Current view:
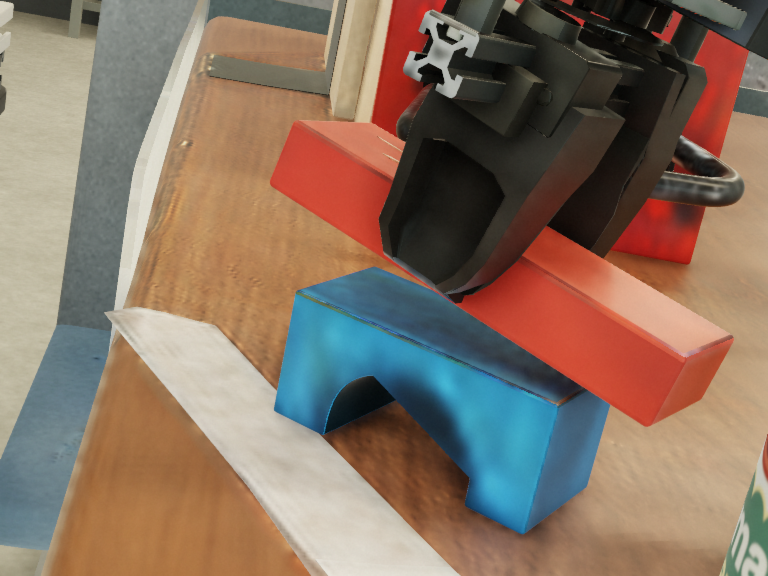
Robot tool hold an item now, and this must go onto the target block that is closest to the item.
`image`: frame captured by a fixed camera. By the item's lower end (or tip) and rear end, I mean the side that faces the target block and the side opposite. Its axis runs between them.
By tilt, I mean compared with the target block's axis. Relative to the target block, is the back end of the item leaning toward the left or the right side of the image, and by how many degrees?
Toward the right side, 11 degrees
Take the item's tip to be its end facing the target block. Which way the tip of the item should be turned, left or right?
It should be turned to the right.
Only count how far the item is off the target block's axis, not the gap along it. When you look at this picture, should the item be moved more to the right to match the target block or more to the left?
left
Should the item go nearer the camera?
No
